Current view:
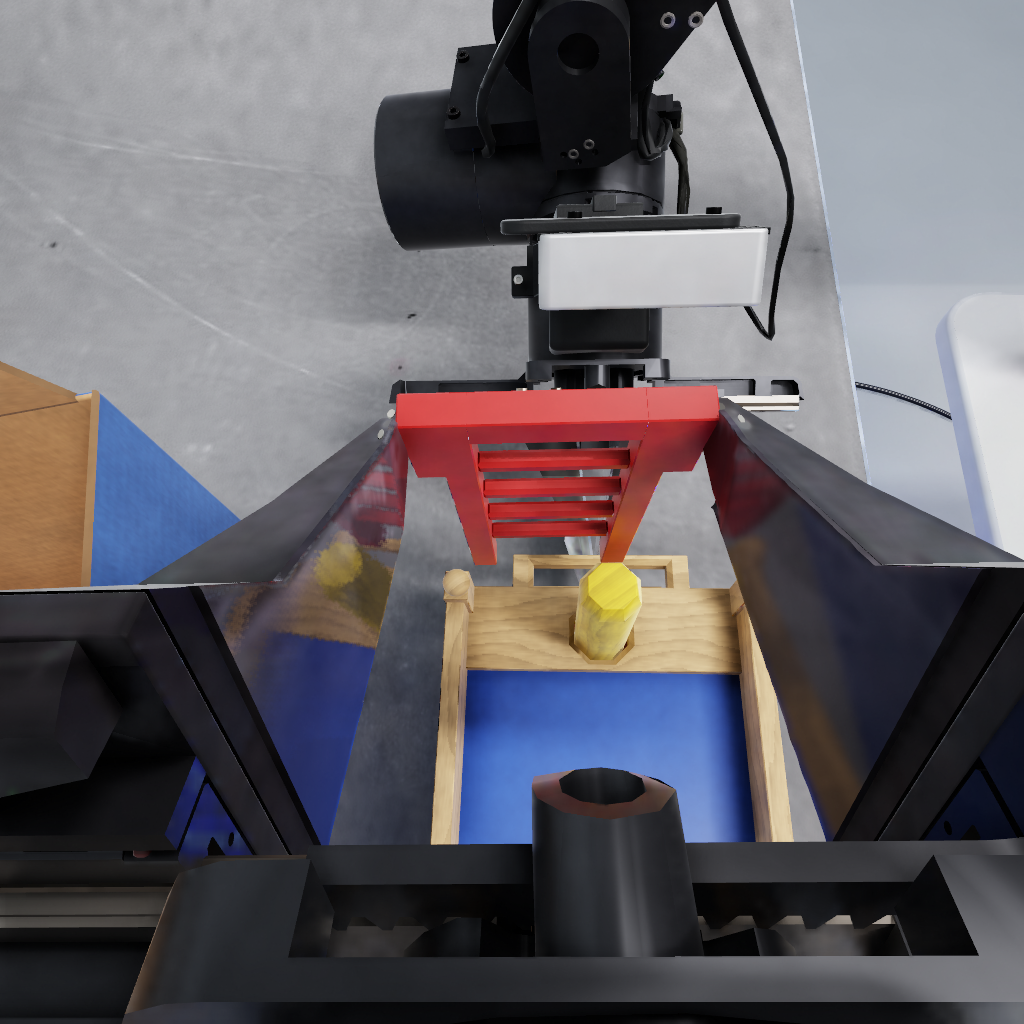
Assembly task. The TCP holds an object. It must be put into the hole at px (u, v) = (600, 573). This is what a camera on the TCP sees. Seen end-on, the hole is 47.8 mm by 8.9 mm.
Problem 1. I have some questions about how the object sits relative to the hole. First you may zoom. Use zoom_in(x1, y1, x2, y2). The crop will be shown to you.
zoom_in(270, 260, 750, 740)
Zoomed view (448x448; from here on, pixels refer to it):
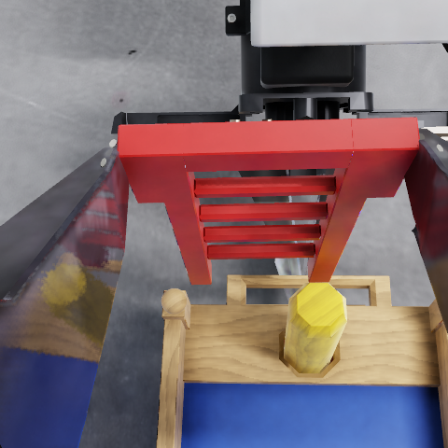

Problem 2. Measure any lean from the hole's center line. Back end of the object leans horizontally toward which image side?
Right

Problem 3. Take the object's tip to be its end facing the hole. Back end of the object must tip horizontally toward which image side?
Left

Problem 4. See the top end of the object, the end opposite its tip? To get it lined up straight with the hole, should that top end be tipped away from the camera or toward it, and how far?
Away from the camera, 3.5 degrees.

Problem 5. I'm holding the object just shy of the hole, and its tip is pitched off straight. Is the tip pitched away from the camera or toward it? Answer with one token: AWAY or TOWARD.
AWAY

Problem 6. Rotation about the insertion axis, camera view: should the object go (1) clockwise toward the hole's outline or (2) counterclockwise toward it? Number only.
1

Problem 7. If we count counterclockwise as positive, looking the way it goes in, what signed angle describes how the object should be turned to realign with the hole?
-1.8°

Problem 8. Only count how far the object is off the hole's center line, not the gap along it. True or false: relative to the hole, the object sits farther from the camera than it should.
False

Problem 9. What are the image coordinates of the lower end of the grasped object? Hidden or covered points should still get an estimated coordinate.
(259, 277)

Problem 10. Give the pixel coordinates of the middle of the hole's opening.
(308, 292)

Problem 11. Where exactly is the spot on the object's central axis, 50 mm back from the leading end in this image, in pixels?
(262, 227)

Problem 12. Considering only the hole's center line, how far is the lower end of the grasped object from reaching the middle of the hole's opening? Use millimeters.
27.4 mm

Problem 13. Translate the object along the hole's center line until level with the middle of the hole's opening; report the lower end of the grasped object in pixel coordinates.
(260, 301)
